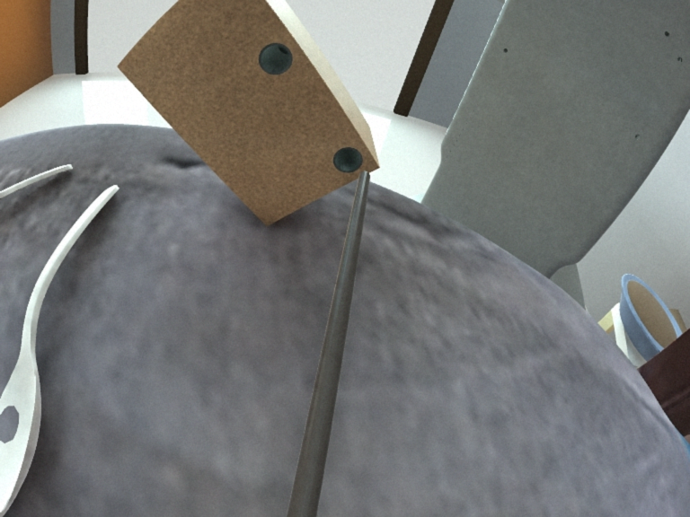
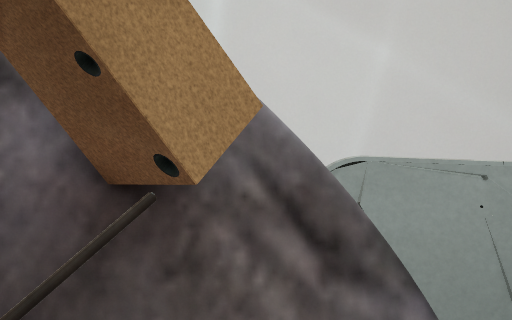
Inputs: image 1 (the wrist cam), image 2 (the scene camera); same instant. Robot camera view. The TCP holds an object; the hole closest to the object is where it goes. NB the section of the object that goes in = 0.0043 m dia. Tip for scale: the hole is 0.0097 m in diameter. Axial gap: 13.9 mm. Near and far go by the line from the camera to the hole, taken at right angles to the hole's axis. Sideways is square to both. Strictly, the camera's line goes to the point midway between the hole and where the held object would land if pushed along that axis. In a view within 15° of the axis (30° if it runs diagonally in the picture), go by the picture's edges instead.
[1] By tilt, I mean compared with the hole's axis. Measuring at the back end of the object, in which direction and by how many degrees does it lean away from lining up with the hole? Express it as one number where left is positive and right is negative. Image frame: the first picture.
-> +10°
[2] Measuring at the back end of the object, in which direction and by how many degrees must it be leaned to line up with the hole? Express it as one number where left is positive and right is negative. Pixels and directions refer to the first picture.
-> -10°
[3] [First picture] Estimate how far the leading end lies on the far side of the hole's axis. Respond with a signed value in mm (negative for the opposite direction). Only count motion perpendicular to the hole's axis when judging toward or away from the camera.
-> -1.0
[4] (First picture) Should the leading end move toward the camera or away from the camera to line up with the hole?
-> Away
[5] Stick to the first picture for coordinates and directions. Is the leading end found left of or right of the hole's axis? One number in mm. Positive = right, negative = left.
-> 5.6
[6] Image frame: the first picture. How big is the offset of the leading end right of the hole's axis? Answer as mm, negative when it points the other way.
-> 5.6
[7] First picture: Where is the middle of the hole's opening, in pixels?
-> [347, 160]
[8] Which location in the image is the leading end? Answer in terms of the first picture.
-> [364, 174]
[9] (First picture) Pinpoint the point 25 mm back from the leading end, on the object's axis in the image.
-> [357, 218]
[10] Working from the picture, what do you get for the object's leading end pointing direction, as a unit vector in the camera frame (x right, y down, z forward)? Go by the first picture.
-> [0.14, -0.71, 0.69]
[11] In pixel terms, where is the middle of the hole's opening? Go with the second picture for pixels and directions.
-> [166, 165]
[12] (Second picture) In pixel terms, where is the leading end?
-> [154, 195]
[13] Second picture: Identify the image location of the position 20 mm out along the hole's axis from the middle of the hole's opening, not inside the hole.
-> [132, 204]
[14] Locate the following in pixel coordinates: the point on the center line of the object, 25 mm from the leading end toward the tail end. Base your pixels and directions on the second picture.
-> [101, 240]
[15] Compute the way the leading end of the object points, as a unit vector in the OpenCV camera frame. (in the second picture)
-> [0.69, -0.61, 0.39]
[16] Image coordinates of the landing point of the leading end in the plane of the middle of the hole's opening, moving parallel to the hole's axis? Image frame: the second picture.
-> [177, 168]
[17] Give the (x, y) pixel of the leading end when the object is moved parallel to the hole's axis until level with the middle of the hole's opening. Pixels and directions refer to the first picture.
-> [362, 156]
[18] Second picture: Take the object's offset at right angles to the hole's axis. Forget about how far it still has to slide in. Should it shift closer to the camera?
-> No
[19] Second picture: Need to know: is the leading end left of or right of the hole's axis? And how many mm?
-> Right, 3.6 mm
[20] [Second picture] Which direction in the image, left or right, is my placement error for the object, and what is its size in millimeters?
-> Right, 3.6 mm
